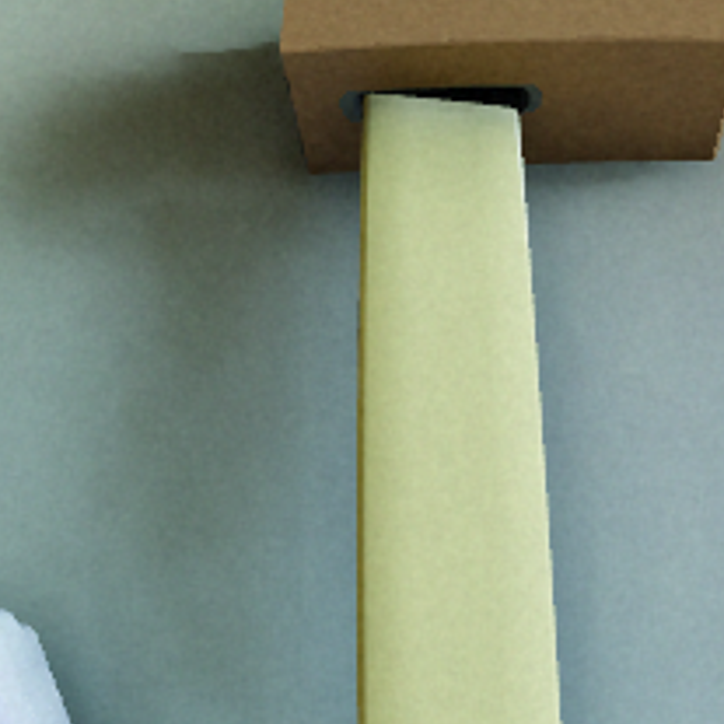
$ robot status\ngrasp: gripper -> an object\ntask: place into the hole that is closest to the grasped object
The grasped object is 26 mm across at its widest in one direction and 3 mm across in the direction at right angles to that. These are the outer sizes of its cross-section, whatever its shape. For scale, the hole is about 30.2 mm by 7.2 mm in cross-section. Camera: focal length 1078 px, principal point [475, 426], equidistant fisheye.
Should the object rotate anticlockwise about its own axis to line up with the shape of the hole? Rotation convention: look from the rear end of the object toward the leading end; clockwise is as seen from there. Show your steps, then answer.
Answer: Across its leading end, its midline runs from [363, 98] to [516, 113]
Matched to the hole, that would run from [363, 109] to [519, 103]
So it's rolled about 12° clockwise
Answer: yes
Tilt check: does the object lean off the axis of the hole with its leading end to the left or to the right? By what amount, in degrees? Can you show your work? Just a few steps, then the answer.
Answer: Leading end at [441, 105]
50 mm back along its center line: [448, 370]
If it were straight, that would be at [448, 370]
The difference has a component of 0.0 px to the left
At about 7.0 px/mm, that's 0.0 / 7.0 = 0.0 mm
Its rear end leans asin(0.0 / 50) = 0° that way
Answer: 0°
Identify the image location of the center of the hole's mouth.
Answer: [441, 102]
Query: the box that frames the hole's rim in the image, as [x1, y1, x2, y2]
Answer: [350, 85, 530, 120]
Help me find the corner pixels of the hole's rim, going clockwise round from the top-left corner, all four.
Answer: [350, 92], [530, 85], [529, 112], [354, 120]
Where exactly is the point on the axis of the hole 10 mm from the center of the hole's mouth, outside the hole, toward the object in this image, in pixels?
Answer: [442, 147]
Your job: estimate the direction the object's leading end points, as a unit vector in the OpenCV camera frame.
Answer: [-0.04, -0.91, 0.41]
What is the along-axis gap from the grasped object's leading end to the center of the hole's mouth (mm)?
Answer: 2.3
